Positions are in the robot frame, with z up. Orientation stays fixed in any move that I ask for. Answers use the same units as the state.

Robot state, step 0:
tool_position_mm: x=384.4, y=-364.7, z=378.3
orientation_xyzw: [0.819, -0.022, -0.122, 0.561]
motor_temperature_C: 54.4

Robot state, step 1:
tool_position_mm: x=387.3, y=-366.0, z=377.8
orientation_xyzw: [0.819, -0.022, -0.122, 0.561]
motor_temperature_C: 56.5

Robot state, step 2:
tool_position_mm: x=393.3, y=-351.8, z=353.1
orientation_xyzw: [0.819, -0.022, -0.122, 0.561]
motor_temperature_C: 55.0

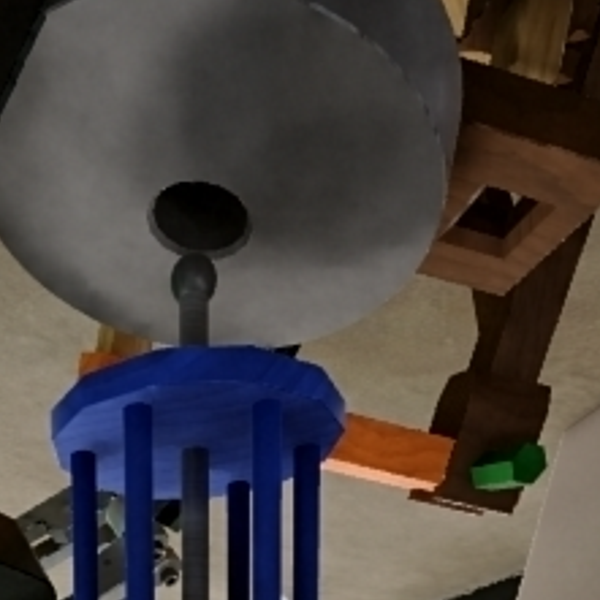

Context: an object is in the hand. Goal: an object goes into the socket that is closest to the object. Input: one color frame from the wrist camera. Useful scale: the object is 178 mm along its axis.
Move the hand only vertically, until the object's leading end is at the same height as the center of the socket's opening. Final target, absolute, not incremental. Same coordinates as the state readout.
x=393.3, y=-351.8, z=344.9
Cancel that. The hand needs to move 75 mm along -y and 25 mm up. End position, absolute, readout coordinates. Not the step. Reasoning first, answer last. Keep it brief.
Now at x=393.3, y=-351.8, z=353.1
Move by x=0.0, y=-75.0, z=25.0
x: 393.3 + 0.0 = 393.3
y: -351.8 - 75.0 = -426.8
z: 353.1 + 25.0 = 378.1
Answer: x=393.3, y=-426.8, z=378.1
